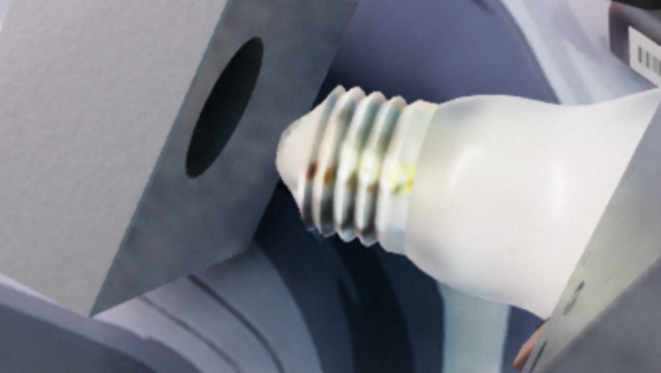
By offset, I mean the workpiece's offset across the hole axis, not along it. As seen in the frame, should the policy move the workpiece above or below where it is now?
Above

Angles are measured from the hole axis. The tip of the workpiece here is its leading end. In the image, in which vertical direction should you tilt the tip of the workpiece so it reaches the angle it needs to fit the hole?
Up
